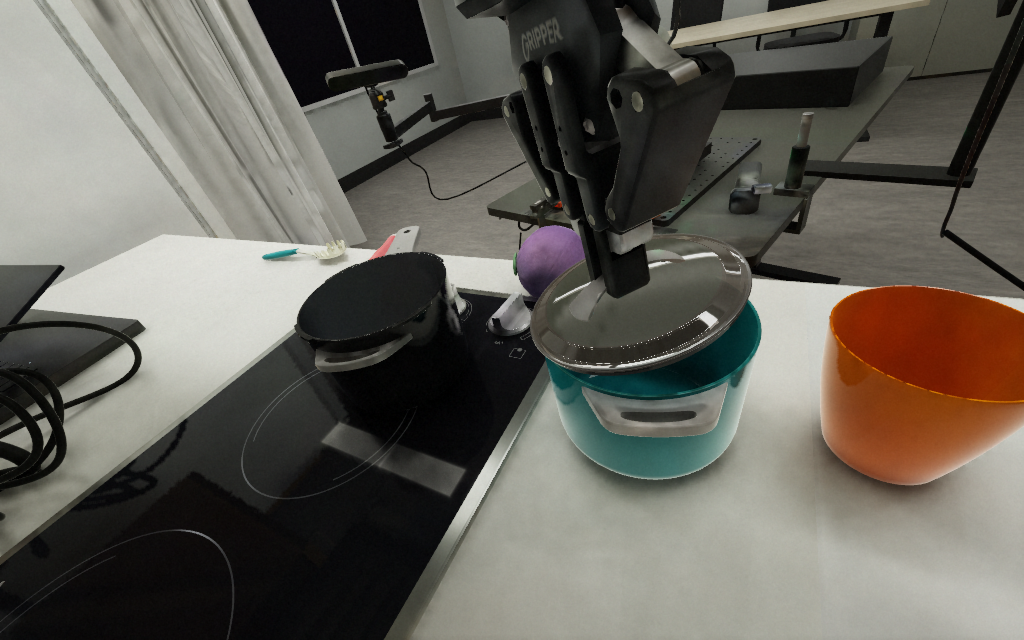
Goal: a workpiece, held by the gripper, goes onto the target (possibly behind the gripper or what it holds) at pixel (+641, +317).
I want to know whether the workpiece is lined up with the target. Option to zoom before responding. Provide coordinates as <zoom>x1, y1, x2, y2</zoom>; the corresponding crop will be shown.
<zoom>400, 150, 800, 550</zoom>
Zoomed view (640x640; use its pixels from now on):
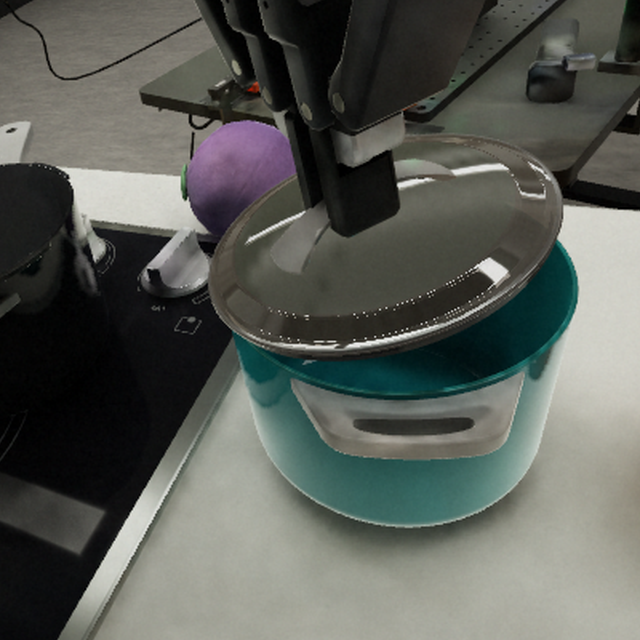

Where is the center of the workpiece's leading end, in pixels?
(369, 238)

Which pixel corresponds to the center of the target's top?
(387, 268)

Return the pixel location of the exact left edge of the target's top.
(224, 271)

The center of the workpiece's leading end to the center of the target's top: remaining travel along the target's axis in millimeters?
12.5 mm

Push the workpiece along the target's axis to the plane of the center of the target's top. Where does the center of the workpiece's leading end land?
(370, 268)
